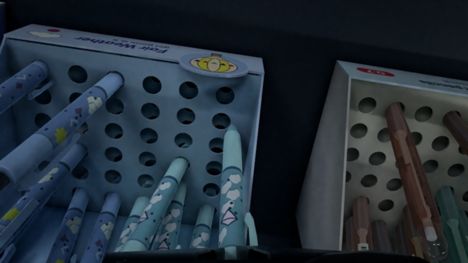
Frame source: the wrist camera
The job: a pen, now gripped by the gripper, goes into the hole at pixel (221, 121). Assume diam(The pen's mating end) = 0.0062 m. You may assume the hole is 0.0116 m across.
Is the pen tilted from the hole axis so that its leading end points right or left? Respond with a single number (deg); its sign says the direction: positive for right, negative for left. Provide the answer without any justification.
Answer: -1
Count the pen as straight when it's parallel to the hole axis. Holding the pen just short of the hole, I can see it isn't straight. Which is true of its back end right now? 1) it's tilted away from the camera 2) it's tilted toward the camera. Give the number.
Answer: 1
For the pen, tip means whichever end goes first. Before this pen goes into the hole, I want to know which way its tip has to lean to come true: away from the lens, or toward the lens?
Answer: Away from the lens
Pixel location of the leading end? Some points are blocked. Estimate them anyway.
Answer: [232, 125]
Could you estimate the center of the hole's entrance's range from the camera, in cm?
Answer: 24.8 cm
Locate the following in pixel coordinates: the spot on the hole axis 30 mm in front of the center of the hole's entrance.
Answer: [219, 143]
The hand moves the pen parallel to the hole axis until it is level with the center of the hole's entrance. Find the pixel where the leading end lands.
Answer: [232, 124]
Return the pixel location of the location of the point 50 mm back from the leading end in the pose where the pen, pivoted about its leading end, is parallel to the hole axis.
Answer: [231, 165]
